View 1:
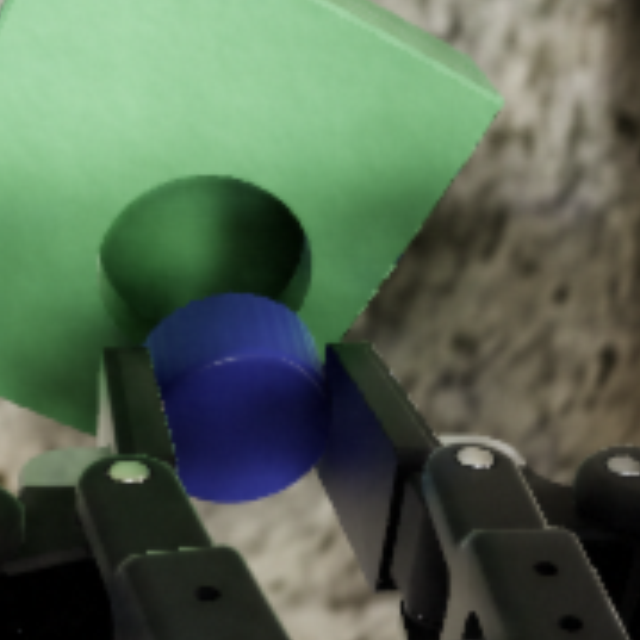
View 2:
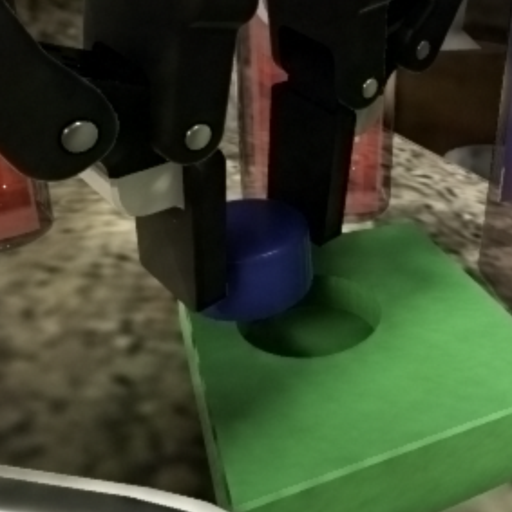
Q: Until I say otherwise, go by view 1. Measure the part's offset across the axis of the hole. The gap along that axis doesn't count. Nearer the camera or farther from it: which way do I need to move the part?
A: Nearer the camera.
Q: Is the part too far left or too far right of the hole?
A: right
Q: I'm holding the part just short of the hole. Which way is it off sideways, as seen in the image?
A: Right.
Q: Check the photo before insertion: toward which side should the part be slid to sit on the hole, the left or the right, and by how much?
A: The left, 1.8 mm
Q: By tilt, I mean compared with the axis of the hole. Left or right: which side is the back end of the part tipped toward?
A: Right
